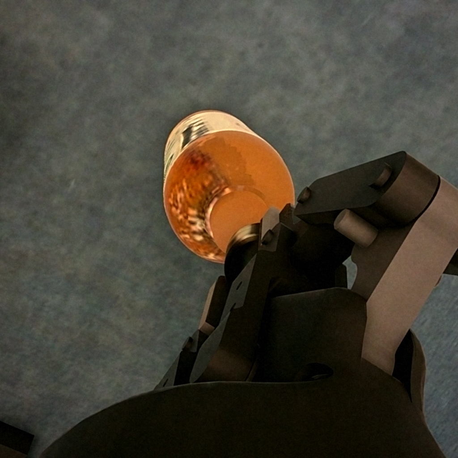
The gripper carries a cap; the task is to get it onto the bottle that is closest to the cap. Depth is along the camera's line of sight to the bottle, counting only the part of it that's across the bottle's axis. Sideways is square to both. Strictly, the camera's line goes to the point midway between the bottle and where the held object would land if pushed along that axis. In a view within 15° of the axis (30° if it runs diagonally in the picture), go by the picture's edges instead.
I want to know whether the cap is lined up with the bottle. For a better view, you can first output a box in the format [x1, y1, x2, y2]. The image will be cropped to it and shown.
[200, 170, 370, 340]
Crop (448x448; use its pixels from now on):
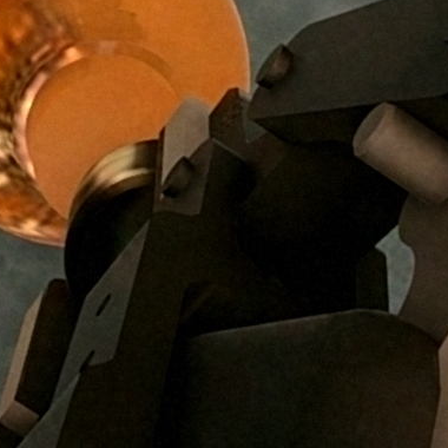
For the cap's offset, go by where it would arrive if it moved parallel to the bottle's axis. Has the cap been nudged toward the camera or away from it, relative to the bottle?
Away from it
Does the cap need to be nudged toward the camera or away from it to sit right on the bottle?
Toward it
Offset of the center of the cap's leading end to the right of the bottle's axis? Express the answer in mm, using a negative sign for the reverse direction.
2
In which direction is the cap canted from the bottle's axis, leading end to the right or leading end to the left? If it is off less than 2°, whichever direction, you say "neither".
right
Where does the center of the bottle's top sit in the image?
(114, 155)
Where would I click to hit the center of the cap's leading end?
(163, 227)
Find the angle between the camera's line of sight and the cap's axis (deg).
23.0°
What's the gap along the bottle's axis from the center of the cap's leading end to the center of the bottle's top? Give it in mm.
2 mm
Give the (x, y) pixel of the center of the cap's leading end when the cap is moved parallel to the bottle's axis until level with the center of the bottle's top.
(161, 221)
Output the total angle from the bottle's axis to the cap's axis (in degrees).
8.8°
